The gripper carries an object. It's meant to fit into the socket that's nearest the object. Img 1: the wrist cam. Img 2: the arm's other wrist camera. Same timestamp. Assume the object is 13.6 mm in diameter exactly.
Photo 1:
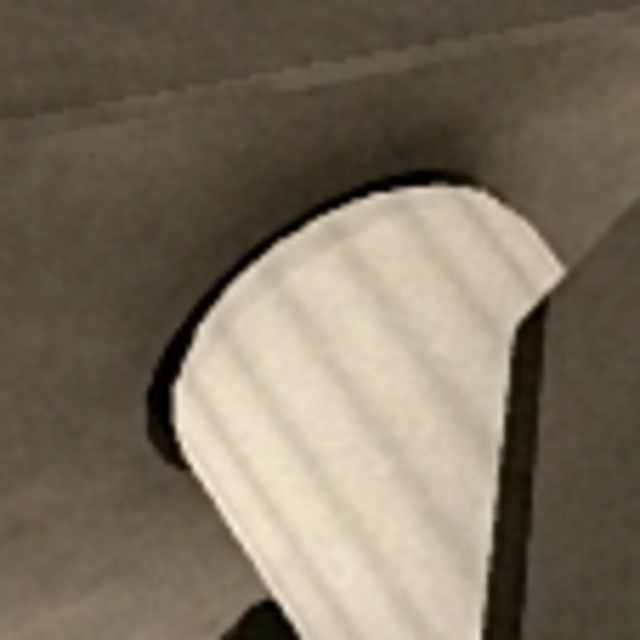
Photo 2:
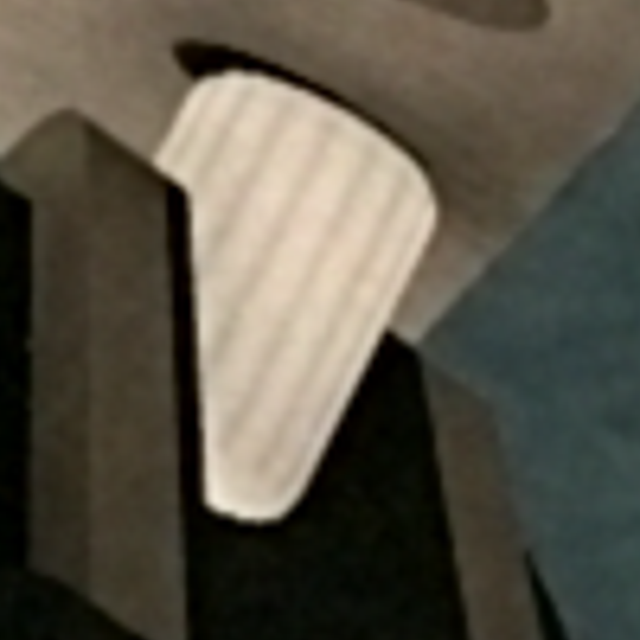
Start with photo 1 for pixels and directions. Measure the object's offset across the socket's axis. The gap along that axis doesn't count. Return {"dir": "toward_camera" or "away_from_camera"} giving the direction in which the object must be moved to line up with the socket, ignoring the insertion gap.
{"dir": "away_from_camera"}
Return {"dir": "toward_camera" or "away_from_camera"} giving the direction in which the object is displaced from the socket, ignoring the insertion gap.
{"dir": "toward_camera"}
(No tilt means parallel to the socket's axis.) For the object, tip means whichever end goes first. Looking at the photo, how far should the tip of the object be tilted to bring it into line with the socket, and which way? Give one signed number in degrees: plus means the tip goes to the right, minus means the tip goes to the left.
-2°
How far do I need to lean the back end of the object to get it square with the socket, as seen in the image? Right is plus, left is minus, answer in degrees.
2°
